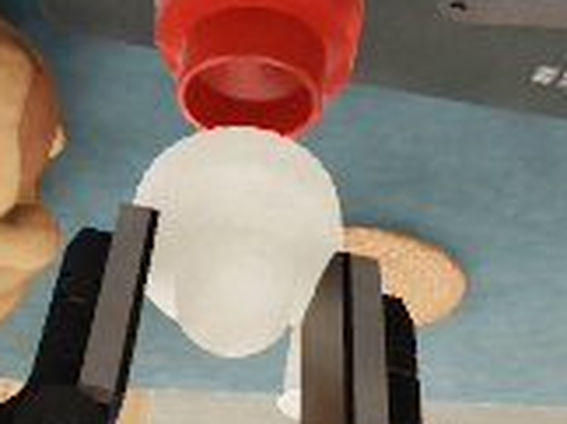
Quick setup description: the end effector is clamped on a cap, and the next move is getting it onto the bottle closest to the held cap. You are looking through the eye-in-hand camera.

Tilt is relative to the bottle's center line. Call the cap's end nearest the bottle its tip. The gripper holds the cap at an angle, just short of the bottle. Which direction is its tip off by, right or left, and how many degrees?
Left, 3 degrees

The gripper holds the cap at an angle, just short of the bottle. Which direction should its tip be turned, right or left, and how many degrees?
Right, 3 degrees

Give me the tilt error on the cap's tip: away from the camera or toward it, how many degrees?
Away from the camera, 28°
